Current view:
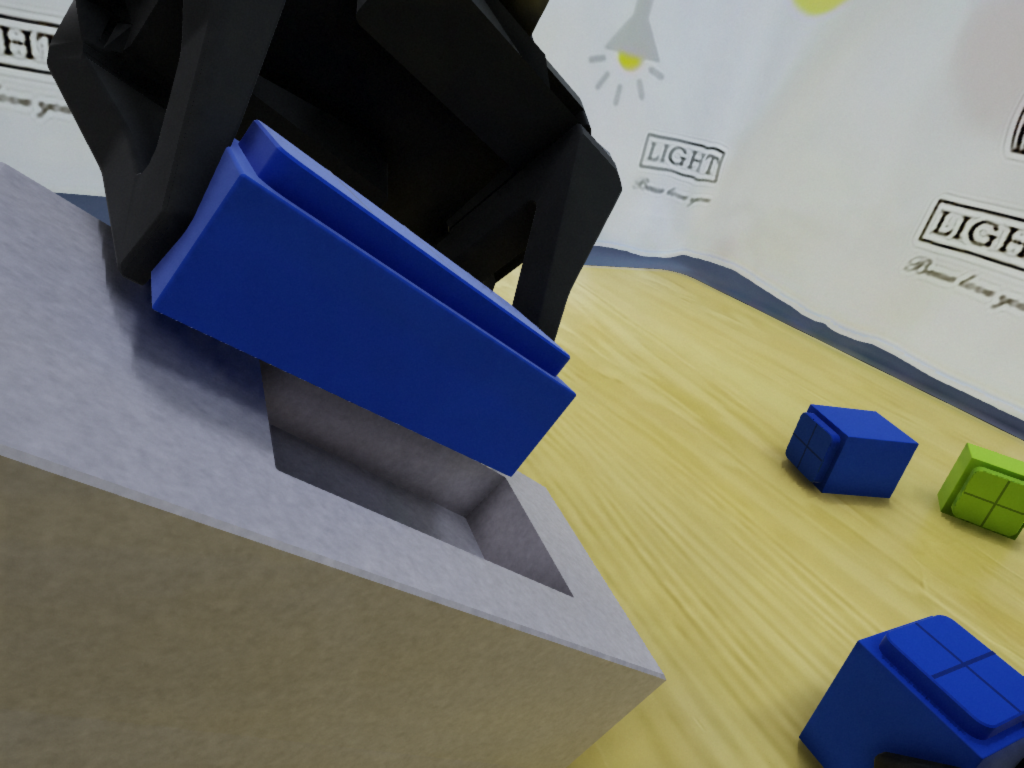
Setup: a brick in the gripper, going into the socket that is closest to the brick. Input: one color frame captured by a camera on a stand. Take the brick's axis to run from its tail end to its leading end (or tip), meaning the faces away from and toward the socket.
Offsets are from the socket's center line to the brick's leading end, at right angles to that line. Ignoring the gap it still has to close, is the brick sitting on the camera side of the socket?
Yes
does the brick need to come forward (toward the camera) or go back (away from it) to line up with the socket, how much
back, 7 mm
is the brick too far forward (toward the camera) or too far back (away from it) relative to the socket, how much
too far forward, 7 mm
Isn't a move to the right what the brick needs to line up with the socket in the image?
Yes
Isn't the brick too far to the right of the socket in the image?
No
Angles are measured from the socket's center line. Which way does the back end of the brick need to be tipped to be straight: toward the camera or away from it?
The back end needs to be tipped toward the camera.
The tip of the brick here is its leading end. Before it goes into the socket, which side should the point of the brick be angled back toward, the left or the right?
It should be angled back toward the left.
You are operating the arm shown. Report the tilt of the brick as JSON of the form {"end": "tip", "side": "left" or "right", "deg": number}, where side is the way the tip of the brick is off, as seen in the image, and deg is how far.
{"end": "tip", "side": "right", "deg": 6}
